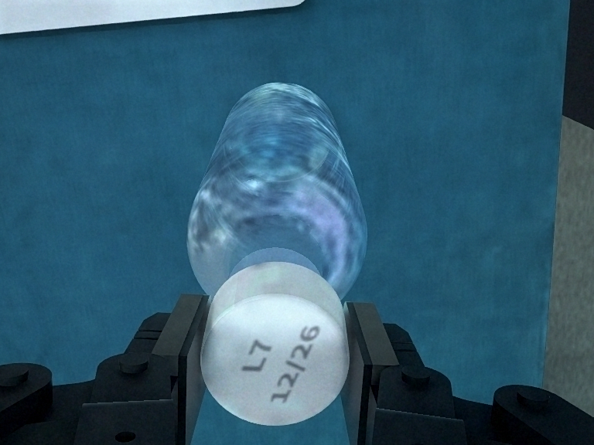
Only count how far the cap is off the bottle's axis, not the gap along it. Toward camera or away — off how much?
2 mm toward the camera.
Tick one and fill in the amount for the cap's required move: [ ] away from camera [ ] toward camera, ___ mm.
Away from camera, 2 mm
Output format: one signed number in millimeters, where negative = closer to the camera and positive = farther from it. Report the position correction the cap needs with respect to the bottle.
2
